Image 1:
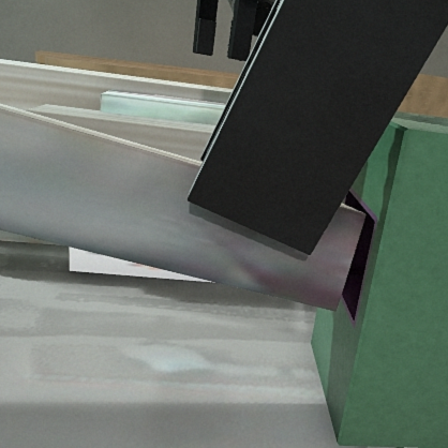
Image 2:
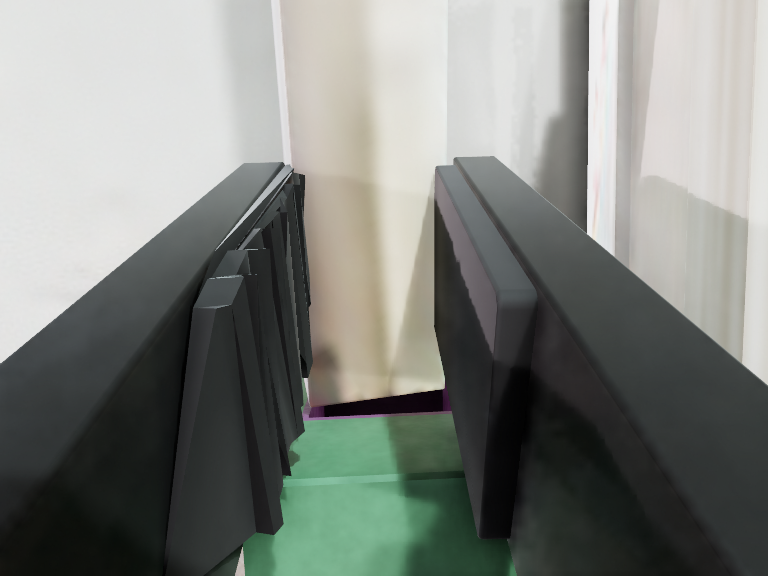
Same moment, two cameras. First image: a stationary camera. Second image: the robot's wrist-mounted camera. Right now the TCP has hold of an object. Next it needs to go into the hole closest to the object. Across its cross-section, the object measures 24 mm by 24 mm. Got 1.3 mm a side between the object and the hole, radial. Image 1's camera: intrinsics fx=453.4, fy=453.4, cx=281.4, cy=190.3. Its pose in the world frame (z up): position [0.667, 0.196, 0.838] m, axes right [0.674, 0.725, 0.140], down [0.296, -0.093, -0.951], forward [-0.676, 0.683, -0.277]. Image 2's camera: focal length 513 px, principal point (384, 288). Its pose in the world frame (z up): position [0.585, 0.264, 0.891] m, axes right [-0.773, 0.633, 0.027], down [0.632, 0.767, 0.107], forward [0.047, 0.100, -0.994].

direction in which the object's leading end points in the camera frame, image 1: [0.95, 0.27, 0.18]

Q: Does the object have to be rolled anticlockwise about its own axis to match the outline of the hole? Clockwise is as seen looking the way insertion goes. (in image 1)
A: no

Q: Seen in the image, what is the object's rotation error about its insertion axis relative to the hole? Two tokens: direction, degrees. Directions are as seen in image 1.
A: anticlockwise 12
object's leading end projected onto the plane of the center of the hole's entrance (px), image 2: (366, 392)
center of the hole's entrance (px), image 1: (350, 250)

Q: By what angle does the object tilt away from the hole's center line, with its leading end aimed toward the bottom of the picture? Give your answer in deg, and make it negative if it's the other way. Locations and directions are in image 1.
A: +9

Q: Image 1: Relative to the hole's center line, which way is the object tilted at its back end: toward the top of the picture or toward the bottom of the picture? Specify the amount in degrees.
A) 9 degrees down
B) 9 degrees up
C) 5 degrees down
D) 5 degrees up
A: B
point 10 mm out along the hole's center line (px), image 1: (313, 246)
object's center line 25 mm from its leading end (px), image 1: (244, 226)

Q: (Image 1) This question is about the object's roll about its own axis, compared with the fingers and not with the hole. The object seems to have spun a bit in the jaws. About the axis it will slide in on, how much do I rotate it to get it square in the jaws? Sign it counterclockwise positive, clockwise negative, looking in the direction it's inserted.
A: -13°

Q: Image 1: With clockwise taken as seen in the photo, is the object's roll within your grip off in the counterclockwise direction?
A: Yes

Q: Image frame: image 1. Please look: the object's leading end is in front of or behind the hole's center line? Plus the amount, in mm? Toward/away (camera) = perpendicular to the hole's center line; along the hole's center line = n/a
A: in front, 3.4 mm

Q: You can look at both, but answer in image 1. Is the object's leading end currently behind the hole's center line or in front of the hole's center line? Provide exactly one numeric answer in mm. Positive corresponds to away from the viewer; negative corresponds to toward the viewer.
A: -3.4
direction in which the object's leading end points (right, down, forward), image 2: [0.03, 0.96, 0.28]
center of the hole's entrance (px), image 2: (383, 390)
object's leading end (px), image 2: (365, 369)
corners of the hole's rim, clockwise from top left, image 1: (347, 188), (375, 221), (354, 321), (331, 272)
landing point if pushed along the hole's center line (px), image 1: (354, 253)
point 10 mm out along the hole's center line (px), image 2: (381, 340)
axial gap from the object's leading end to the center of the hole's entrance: 4.5 mm
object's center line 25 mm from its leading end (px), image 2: (360, 243)

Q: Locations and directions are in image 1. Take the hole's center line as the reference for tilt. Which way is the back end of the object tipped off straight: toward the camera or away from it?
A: The back end is tipped toward the camera.

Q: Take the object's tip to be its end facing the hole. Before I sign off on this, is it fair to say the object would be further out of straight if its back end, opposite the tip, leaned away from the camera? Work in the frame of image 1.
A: No
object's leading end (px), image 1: (337, 251)

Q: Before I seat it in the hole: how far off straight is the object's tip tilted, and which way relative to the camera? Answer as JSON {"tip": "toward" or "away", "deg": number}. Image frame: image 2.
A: {"tip": "away", "deg": 10}

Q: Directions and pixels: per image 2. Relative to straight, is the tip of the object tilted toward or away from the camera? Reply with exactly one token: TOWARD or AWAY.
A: AWAY

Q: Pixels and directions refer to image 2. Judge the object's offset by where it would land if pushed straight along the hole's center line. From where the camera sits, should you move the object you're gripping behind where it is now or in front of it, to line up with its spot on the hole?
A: Behind

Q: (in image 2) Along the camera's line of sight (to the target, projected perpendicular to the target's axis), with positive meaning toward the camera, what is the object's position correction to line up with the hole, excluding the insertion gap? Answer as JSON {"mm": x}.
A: {"mm": -0.7}
